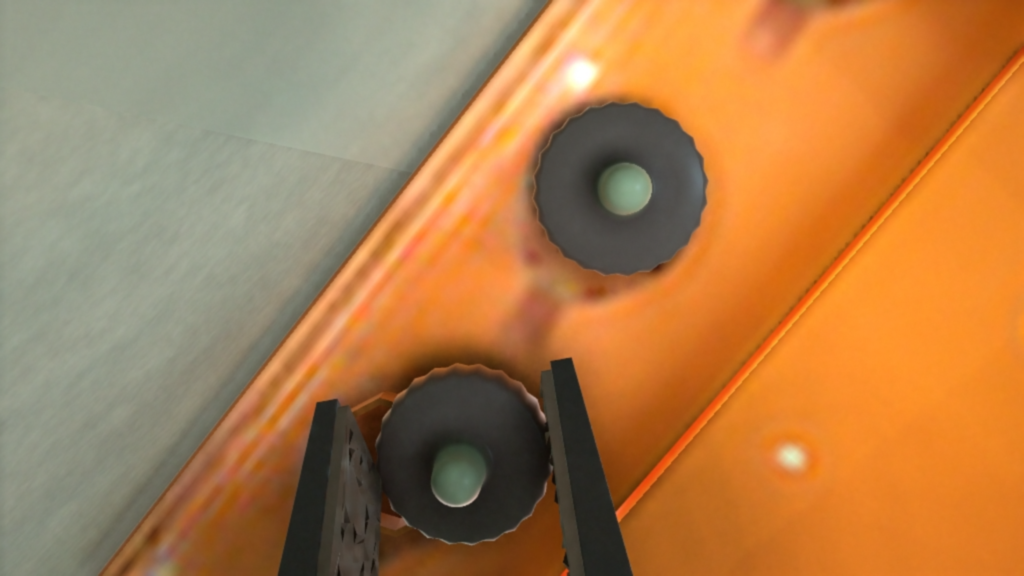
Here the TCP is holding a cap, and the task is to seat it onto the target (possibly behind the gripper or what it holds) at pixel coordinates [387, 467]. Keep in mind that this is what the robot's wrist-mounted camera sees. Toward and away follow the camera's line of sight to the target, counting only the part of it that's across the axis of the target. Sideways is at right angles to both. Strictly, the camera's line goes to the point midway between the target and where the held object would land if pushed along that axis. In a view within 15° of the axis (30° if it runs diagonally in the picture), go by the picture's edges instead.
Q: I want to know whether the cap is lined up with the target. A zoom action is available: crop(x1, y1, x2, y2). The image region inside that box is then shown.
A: crop(270, 106, 740, 576)
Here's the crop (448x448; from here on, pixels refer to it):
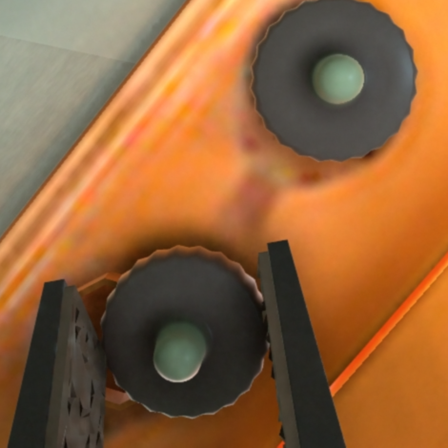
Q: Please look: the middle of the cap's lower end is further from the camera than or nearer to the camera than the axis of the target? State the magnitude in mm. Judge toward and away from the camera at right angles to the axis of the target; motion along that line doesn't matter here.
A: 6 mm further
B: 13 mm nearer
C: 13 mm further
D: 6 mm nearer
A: B
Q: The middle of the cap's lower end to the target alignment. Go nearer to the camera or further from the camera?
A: further
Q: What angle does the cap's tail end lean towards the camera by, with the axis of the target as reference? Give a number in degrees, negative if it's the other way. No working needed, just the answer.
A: +1
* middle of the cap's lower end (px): [187, 325]
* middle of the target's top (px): [112, 345]
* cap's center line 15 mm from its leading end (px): [180, 347]
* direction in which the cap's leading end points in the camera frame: [0.03, -0.10, 0.99]
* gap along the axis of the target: 3 mm
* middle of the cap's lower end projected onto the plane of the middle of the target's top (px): [188, 321]
